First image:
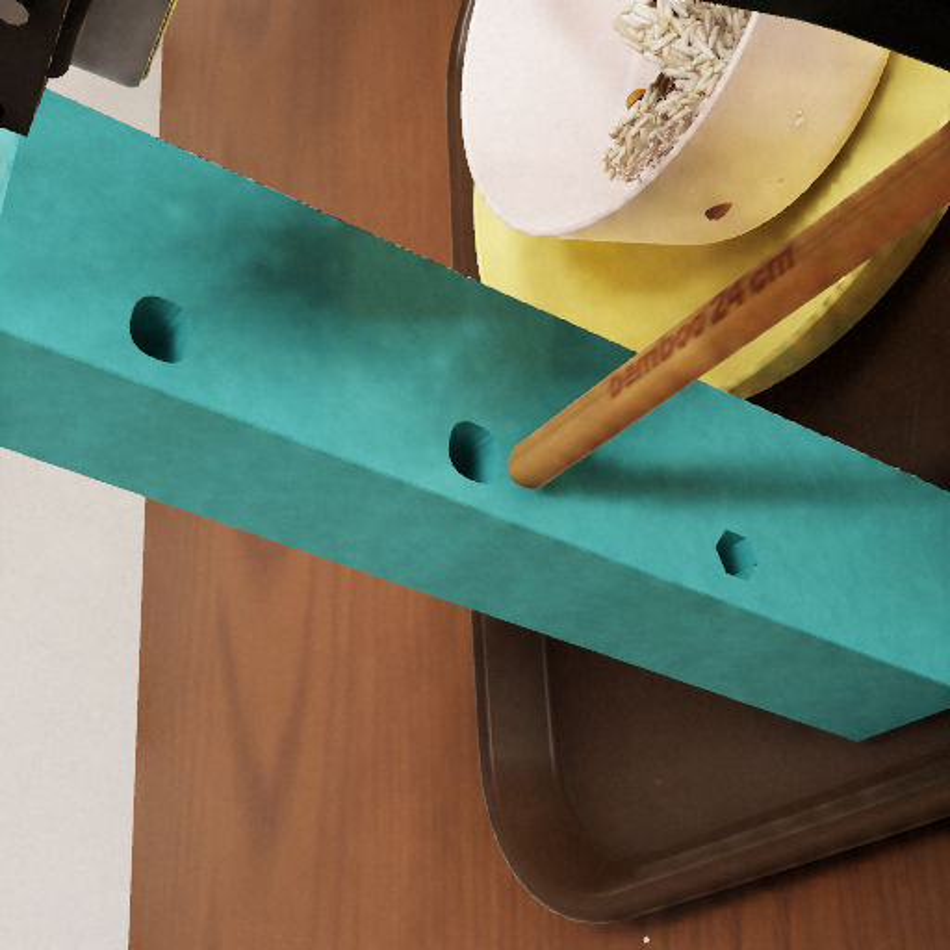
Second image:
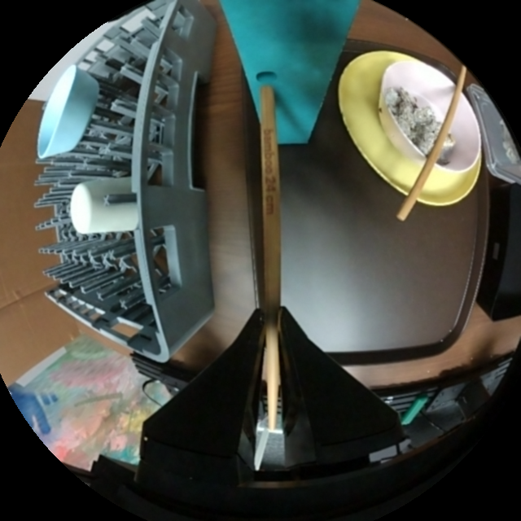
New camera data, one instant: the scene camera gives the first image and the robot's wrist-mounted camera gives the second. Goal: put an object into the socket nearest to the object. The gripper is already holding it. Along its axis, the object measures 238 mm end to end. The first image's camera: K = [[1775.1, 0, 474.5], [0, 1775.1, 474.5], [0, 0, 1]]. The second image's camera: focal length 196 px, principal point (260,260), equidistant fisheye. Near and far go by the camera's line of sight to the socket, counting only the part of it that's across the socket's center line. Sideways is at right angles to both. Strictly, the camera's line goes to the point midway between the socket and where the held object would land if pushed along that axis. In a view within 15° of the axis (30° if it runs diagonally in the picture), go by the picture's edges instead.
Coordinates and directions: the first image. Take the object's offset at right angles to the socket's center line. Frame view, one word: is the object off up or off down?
down
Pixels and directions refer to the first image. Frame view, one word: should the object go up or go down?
up
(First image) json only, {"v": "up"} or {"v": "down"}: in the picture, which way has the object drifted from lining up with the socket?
{"v": "down"}
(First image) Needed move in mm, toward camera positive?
5 mm
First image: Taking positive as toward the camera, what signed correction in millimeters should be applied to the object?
+5 mm
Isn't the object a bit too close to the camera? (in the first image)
No
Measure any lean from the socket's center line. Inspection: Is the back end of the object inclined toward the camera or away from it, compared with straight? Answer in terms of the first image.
The back end is inclined 3° toward the camera.
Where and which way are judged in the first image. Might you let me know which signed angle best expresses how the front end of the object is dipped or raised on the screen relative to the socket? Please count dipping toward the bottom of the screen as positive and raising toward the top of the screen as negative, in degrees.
+2°
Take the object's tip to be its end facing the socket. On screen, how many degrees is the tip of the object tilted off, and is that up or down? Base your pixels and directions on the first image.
2°, down
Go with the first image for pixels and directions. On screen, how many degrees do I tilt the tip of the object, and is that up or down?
2°, up
